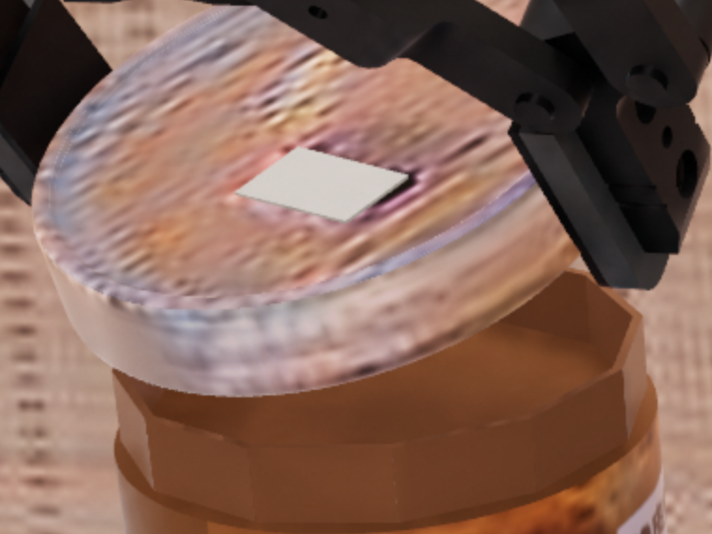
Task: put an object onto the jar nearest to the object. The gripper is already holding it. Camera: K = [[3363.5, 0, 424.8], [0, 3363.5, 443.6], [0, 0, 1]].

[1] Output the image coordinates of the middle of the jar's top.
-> [377, 342]
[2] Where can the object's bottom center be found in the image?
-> [346, 205]
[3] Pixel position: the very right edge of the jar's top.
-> [642, 316]
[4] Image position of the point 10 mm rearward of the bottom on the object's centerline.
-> [325, 147]
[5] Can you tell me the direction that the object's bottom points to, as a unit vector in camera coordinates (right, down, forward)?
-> [0.27, 0.75, 0.60]
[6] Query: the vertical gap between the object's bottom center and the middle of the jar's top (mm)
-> 22.6 mm
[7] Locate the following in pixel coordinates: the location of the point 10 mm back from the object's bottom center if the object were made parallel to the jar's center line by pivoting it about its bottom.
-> [339, 137]
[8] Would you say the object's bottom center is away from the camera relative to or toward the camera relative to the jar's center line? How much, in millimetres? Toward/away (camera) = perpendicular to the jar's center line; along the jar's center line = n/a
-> toward, 3.6 mm
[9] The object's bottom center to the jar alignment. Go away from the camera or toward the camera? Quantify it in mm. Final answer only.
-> away, 3.6 mm
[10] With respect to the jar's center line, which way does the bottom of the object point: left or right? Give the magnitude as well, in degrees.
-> right, 12 degrees
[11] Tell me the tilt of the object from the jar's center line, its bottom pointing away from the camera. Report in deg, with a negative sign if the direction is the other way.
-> 14
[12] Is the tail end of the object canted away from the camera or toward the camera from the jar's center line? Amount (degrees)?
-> toward, 14 degrees
